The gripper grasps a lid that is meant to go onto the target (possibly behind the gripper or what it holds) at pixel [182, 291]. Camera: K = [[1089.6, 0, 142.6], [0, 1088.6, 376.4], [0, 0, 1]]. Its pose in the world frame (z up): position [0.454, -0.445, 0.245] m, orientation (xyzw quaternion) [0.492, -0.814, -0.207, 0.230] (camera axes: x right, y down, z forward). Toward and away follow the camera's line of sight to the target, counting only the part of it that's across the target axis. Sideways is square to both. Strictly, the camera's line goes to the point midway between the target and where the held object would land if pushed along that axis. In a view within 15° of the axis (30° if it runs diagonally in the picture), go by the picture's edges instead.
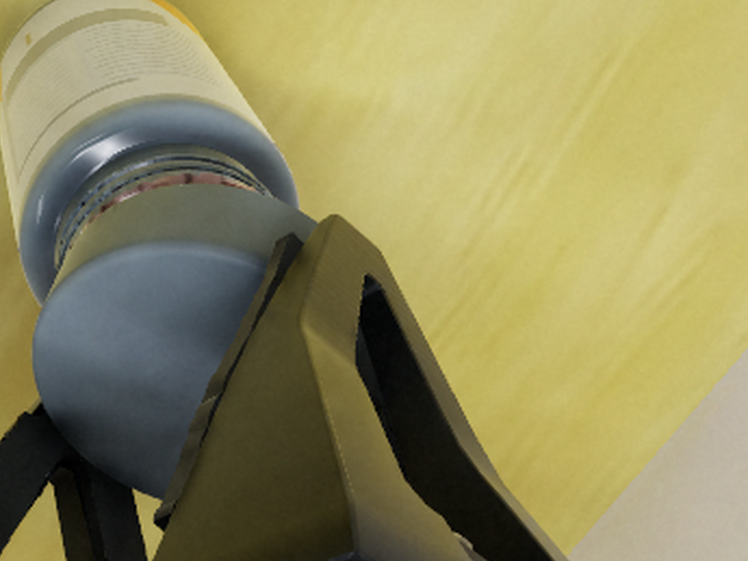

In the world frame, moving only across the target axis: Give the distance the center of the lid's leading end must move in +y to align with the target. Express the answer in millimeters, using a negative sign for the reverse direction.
2.5
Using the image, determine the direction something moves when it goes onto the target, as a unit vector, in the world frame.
[0.00, 0.00, -1.00]
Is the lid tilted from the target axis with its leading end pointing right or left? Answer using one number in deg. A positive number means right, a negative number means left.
24
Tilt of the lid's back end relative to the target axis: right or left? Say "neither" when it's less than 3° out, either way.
left
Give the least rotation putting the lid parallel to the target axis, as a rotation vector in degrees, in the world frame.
[23, -5, 0]
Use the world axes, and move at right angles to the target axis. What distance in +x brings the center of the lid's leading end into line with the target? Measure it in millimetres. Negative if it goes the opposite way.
1.3
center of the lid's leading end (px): (214, 326)
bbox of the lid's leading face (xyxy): [58, 182, 381, 446]
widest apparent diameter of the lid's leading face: 327 px
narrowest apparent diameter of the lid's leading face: 257 px
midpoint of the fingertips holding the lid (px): (197, 333)
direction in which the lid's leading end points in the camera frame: [0.23, -0.63, 0.74]
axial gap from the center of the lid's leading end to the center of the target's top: 11.2 mm
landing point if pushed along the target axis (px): (199, 290)
